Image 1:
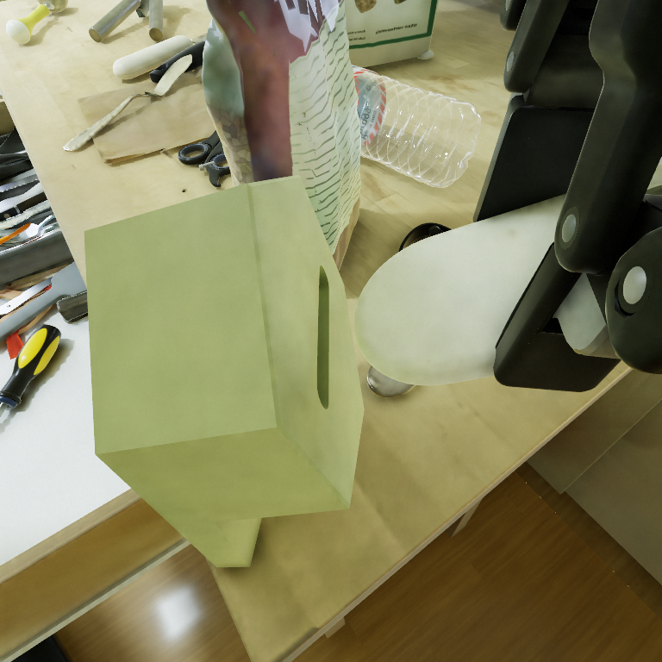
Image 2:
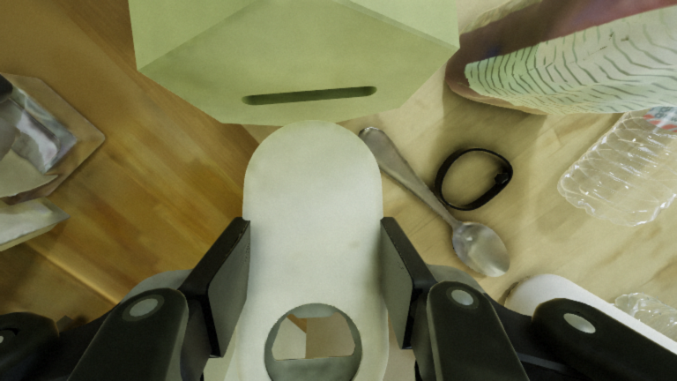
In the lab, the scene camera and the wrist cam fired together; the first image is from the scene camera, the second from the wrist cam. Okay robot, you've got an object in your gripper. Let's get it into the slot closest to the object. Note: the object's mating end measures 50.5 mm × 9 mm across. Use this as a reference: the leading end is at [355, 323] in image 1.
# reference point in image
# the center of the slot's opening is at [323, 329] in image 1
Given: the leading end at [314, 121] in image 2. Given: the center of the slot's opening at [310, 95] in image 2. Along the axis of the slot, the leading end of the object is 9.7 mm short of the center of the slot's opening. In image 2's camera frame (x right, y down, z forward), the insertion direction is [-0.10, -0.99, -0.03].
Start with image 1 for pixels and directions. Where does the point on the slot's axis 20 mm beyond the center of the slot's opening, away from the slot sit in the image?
[389, 316]
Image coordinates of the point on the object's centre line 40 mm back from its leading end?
[495, 286]
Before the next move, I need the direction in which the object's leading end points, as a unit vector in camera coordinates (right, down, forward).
[-0.87, 0.23, 0.44]
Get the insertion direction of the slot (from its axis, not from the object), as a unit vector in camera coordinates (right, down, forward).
[-0.95, 0.19, 0.23]
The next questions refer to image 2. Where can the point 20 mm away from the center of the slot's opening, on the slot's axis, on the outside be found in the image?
[316, 147]
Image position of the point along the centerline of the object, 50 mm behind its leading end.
[314, 254]
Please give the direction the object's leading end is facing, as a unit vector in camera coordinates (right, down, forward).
[-0.02, -0.98, 0.18]
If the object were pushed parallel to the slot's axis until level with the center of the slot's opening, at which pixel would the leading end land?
[312, 96]
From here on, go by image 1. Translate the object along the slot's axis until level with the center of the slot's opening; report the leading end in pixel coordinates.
[324, 329]
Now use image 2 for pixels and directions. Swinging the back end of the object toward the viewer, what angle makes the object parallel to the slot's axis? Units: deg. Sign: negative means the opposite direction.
-12
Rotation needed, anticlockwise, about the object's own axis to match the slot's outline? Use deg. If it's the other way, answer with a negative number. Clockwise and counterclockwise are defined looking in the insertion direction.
1
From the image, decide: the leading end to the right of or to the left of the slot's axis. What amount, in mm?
right, 0.5 mm
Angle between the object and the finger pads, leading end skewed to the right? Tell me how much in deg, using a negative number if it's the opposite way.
-1
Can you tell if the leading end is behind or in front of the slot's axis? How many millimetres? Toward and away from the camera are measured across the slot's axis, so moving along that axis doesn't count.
behind, 0.6 mm
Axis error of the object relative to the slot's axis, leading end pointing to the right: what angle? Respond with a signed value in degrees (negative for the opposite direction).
6
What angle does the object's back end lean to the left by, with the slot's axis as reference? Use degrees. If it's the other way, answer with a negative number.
6
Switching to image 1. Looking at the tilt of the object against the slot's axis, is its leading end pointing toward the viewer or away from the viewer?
away
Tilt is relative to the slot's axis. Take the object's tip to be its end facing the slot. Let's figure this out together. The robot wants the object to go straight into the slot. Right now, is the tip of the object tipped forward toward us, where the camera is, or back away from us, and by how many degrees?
Back away from us, 13 degrees.
